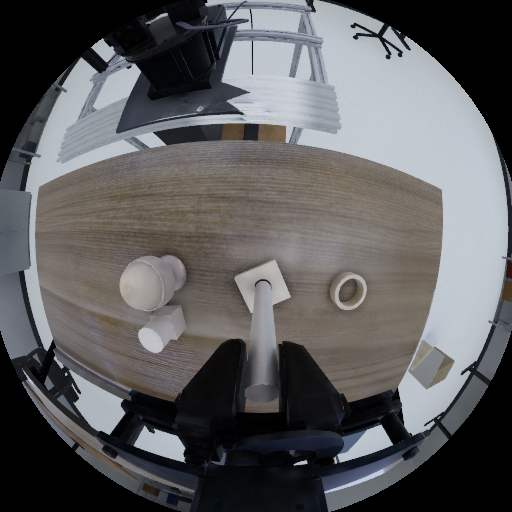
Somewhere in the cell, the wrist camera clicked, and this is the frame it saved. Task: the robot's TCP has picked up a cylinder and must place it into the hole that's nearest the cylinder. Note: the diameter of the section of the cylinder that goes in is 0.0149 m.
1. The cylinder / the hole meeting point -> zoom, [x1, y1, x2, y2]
[210, 250, 310, 350]
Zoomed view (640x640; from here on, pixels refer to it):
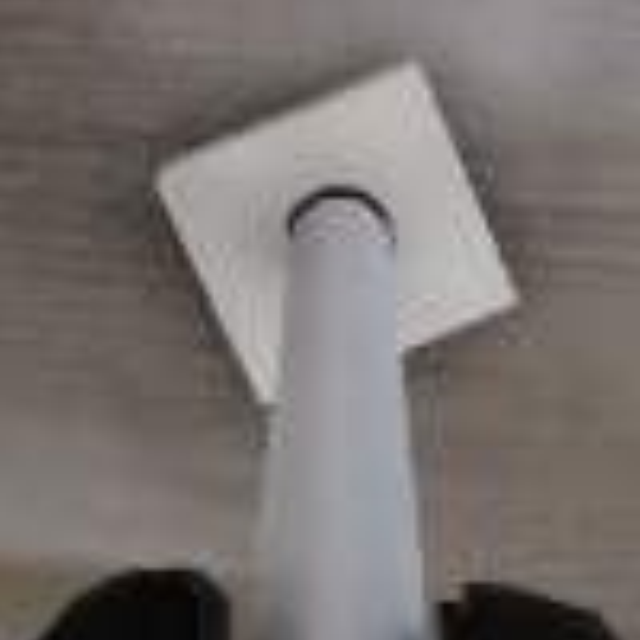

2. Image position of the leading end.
[339, 243]

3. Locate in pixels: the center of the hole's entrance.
[338, 240]

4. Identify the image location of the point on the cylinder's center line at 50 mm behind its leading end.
[344, 409]

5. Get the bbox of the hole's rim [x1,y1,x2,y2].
[284, 187, 391, 291]

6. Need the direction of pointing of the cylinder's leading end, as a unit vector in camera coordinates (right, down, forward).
[0.02, -0.21, 0.98]

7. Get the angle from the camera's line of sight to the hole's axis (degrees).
16.6 degrees

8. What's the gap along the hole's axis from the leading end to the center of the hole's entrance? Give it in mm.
Hard to tell at this size: probably 4 to 23 mm. A closer look would settle it.

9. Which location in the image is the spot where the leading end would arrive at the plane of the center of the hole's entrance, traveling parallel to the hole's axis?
[338, 226]

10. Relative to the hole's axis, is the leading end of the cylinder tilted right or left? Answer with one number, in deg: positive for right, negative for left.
0.9

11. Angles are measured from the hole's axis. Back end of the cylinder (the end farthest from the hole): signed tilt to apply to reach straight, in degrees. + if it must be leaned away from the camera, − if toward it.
-5.1°

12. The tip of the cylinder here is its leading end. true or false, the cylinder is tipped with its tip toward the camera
true
